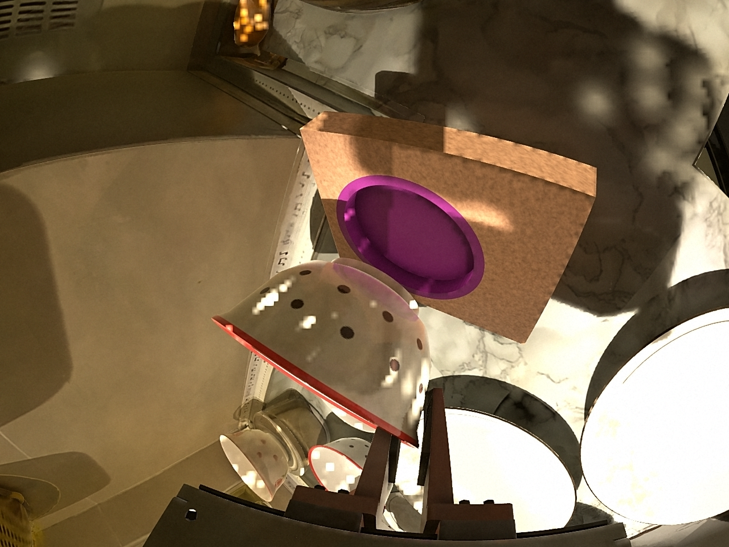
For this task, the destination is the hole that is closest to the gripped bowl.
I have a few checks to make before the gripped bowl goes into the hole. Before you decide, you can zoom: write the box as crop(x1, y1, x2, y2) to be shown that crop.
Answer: crop(180, 130, 530, 480)
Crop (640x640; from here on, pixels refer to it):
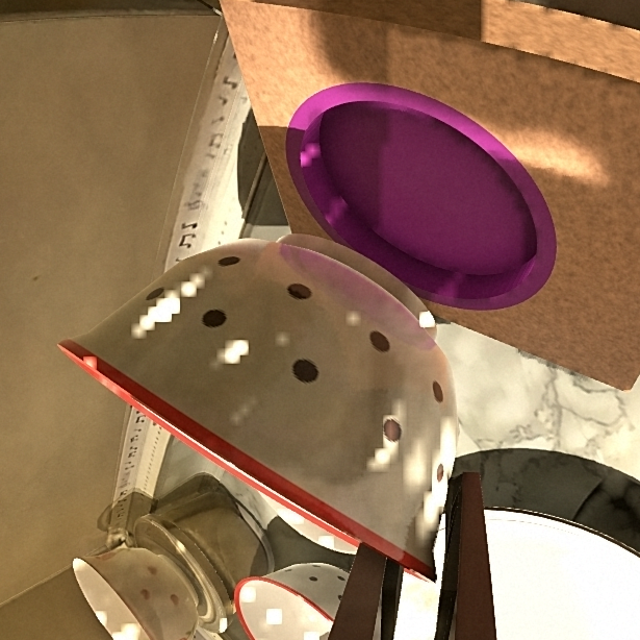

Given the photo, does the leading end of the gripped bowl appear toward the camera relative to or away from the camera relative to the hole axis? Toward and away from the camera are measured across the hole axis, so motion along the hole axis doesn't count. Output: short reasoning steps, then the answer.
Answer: Leading end at (353, 295), hole at (411, 210)
Gap along the axis ≈ 25.0 mm
Pushed straight in, it lands at (394, 234)
Its miss has a component of 29.5 px away from the camera
Scale that way ≈ 1.89 px/mm
Offset = 29.5 / 1.89 = 15.6 mm
Final answer: away

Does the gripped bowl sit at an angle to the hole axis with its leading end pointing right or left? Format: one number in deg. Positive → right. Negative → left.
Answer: -2

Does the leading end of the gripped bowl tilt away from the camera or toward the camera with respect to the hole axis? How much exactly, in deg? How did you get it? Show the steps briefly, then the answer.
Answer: Leading end at (353, 295)
50 mm back along its center line: (259, 443)
If it were straight, that would be at (254, 438)
The difference has a component of 2.5 px away from the camera
At about 0.61 px/mm, that's 2.5 / 0.61 = 4.1 mm
Its rear end leans asin(4.1 / 50) = 5° that way, so its leading end points toward the camera
Final answer: toward, 5 degrees

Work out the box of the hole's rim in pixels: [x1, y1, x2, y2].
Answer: [300, 100, 536, 298]

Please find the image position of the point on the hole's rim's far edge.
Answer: (374, 264)

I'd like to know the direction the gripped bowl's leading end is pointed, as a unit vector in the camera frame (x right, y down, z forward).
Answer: [0.50, -0.77, 0.39]

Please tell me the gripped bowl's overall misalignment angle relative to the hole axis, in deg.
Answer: 5 degrees
